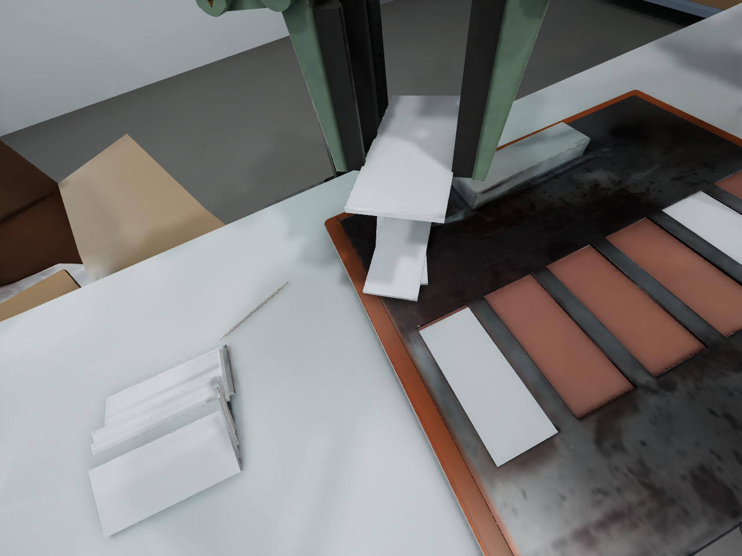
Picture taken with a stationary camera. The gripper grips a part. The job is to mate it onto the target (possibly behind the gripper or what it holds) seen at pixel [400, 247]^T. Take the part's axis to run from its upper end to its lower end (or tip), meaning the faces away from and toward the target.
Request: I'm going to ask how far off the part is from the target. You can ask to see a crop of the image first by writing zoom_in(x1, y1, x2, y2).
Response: zoom_in(160, 20, 590, 450)
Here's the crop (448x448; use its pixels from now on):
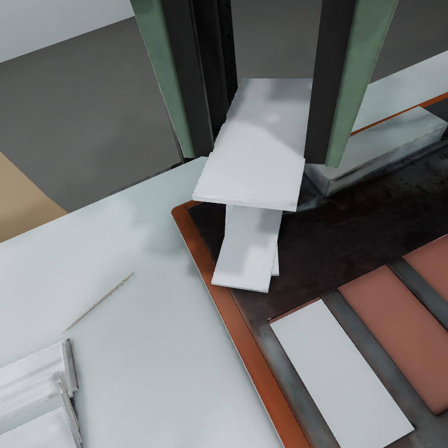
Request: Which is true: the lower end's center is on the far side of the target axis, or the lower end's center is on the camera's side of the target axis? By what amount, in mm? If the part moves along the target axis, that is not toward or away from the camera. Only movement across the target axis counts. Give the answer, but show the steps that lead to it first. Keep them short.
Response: Lower end at (263, 135), target at (250, 237)
Gap along the axis ≈ 85.4 mm
Pushed straight on, it lands at (265, 255)
Its miss has a component of 19.0 px towards the camera
Scale that way ≈ 1.27 px/mm
Offset = 19.0 / 1.27 = 15.0 mm
So: Camera's side, 15.0 mm
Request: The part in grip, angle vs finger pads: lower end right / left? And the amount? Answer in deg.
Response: Hard to tell from this view: somewhere between 32° left and 9° right. I'd look again from closer, or from another side.
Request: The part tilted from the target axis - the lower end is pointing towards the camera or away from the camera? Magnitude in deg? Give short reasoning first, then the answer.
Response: Lower end at (263, 135)
10 mm back along its center line: (263, 111)
If it were straight, that would be at (263, 111)
The difference has a component of 0.2 px away from the camera
At about 1.62 px/mm, that's 0.2 / 1.62 = 0.1 mm
Its upper end leans asin(0.1 / 10) = 1° that way, so its lower end points towards the camera
So: Towards, 1°
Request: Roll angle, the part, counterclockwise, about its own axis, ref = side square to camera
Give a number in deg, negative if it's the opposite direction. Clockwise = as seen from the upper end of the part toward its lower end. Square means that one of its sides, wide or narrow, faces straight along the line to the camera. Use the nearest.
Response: -11
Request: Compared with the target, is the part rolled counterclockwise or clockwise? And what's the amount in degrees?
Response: Clockwise, 1°
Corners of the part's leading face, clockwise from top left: (242, 83), (320, 83), (295, 211), (193, 200)
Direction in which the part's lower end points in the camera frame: [0.13, 0.52, 0.84]
